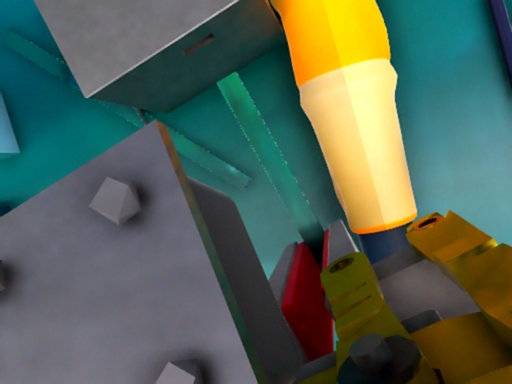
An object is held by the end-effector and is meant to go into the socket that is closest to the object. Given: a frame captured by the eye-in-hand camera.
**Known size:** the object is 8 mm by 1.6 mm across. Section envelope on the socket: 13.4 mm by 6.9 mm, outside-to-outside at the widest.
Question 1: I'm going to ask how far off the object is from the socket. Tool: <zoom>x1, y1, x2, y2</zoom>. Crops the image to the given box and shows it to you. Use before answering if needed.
<zoom>130, 0, 320, 190</zoom>
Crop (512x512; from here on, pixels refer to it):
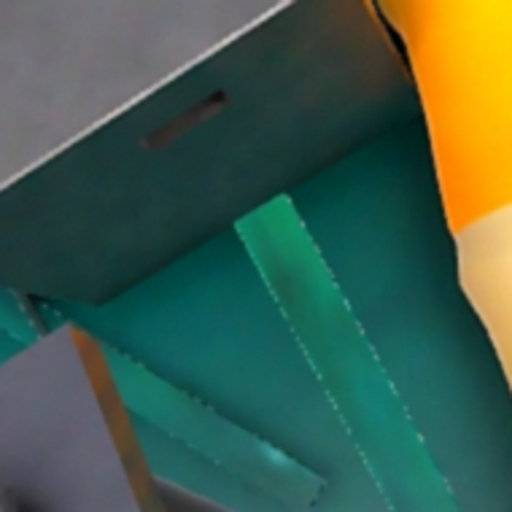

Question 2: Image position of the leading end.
x=260, y=208

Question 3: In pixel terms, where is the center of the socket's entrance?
x=185, y=121

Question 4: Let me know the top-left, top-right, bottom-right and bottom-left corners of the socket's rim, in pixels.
x=135, y=142, x=219, y=89, x=234, y=101, x=153, y=152

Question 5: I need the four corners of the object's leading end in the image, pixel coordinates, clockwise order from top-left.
x=233, y=222, x=284, y=191, x=287, y=193, x=235, y=224

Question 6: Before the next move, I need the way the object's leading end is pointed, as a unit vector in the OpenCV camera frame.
[-0.48, -0.88, 0.02]

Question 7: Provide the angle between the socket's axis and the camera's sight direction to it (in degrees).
70

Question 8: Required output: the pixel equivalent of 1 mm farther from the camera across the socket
2.6

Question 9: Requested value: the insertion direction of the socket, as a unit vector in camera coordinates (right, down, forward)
[-0.47, -0.88, 0.02]

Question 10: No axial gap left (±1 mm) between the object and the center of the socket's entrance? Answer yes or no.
no

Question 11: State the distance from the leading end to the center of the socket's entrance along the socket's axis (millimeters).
15.7

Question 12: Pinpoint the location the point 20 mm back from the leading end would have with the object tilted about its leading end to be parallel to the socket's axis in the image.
x=330, y=340

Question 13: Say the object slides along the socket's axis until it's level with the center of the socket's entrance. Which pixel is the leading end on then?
x=205, y=104

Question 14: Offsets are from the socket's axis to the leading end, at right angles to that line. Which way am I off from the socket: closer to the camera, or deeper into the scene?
Closer to the camera.

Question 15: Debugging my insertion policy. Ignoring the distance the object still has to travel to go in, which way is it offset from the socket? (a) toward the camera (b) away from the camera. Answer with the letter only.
a
